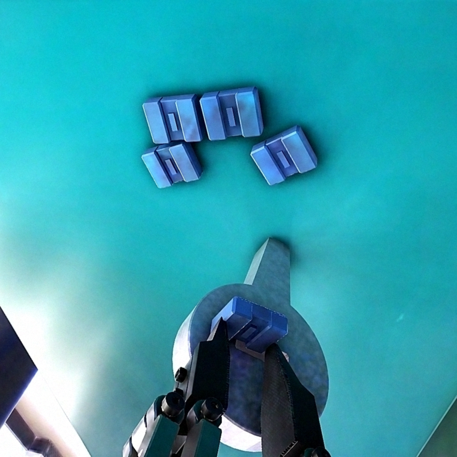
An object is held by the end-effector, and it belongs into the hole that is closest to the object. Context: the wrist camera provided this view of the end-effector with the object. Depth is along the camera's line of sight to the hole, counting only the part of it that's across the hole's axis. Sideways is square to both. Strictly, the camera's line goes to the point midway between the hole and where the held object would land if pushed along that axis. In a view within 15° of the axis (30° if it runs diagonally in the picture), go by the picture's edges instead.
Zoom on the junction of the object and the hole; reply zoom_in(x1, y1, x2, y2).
zoom_in(160, 270, 330, 440)
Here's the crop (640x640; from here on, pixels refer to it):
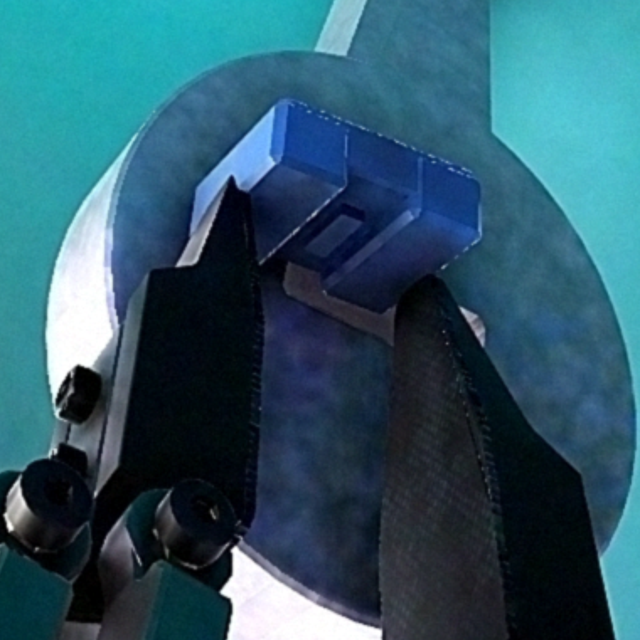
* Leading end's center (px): [289, 250]
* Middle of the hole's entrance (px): [387, 306]
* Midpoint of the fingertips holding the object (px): [322, 234]
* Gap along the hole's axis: 1 mm
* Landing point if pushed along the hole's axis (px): [285, 253]
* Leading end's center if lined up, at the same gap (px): [391, 302]
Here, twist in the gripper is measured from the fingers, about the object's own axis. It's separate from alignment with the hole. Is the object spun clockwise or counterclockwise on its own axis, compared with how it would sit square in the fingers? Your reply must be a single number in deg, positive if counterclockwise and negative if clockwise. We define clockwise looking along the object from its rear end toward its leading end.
7
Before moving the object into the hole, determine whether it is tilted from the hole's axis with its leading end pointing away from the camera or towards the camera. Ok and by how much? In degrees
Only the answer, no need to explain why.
0 degrees
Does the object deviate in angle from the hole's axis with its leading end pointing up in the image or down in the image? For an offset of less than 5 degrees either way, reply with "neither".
neither
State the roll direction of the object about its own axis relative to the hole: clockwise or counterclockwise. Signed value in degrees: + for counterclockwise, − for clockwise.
7
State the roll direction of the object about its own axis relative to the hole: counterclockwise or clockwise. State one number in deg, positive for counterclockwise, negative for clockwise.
7
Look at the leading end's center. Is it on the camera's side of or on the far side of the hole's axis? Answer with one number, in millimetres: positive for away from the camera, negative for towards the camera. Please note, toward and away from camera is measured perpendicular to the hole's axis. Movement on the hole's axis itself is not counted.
-8
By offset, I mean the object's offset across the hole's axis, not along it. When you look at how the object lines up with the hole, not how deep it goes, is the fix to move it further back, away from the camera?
Yes
